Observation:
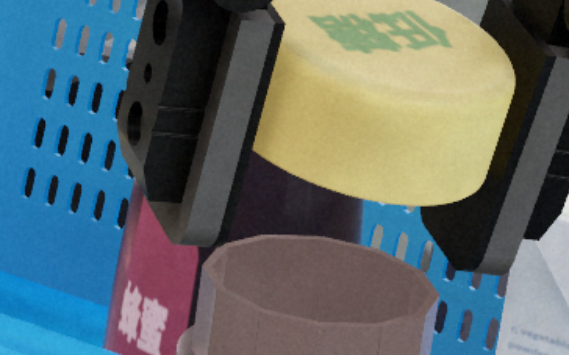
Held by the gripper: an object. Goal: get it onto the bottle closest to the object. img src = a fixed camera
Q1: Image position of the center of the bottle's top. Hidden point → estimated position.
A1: (321, 279)
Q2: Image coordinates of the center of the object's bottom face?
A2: (351, 135)
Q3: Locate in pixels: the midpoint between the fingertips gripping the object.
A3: (331, 200)
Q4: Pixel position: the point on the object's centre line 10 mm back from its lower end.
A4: (371, 74)
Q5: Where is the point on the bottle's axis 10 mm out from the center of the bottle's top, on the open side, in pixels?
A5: (330, 216)
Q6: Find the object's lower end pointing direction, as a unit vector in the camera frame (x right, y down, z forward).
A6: [-0.27, 0.87, 0.41]
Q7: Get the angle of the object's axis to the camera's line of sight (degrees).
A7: 66
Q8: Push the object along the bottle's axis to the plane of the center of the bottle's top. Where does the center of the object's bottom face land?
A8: (331, 274)
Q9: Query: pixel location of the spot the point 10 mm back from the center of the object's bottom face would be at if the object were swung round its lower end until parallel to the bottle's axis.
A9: (361, 70)
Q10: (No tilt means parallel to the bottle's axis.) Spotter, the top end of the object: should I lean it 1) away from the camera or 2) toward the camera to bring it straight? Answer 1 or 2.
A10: 1
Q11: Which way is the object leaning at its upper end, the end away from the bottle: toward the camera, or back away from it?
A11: Toward the camera
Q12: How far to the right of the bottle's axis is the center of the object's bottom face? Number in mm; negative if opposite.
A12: 1
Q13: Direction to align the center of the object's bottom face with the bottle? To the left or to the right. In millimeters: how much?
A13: 1 mm left
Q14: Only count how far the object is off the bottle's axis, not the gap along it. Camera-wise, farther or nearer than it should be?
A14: Farther
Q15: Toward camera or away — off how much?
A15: 3 mm away from the camera.
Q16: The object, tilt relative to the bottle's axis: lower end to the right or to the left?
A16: Left
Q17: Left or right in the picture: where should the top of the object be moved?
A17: Left
